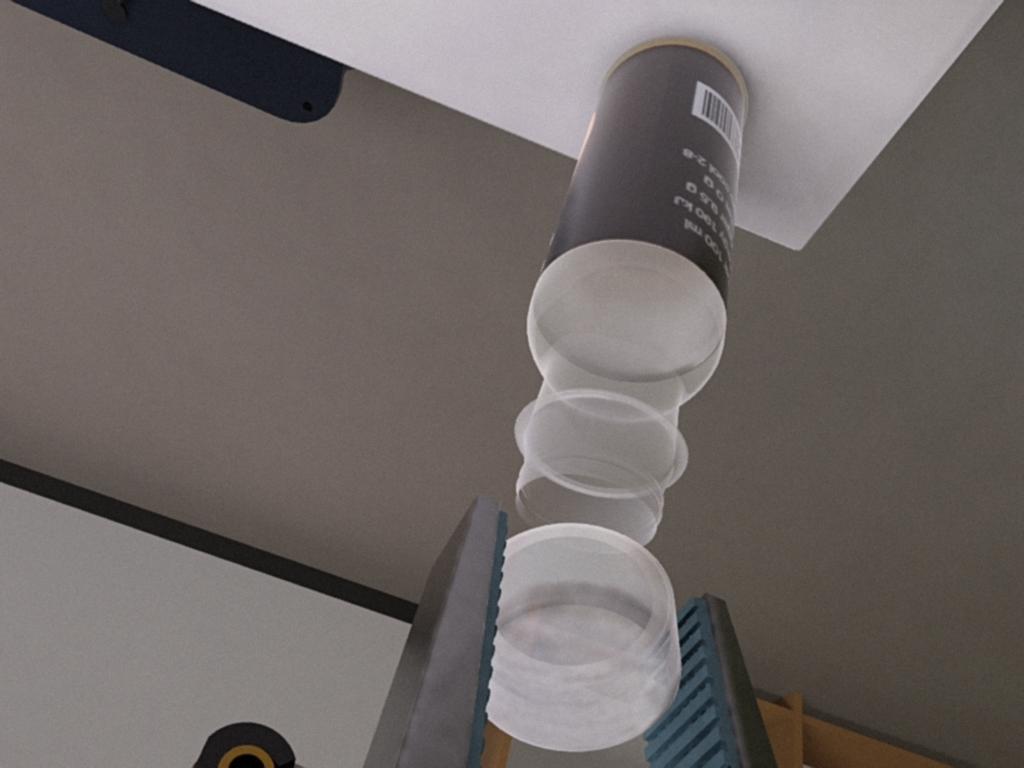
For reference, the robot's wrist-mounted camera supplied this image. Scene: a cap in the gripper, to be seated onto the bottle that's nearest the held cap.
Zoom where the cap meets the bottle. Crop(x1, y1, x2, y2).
crop(410, 428, 750, 768)
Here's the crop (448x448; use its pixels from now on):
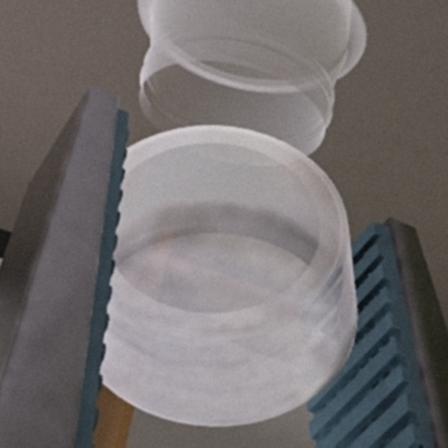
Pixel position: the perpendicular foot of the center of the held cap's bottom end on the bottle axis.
[207, 231]
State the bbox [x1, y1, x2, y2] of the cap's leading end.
[77, 120, 347, 331]
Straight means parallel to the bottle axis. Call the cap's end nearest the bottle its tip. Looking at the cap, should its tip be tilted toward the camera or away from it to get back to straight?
toward
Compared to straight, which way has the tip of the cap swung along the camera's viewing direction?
Away from the camera
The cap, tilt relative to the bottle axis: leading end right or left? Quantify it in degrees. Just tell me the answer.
9° left
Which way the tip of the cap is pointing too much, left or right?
It points too much to the left.
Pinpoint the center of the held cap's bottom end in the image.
[210, 231]
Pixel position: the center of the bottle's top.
[233, 101]
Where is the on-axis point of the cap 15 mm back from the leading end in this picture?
[213, 303]
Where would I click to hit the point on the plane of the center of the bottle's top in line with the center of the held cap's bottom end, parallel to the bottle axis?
[236, 102]
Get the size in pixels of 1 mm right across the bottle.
5.8
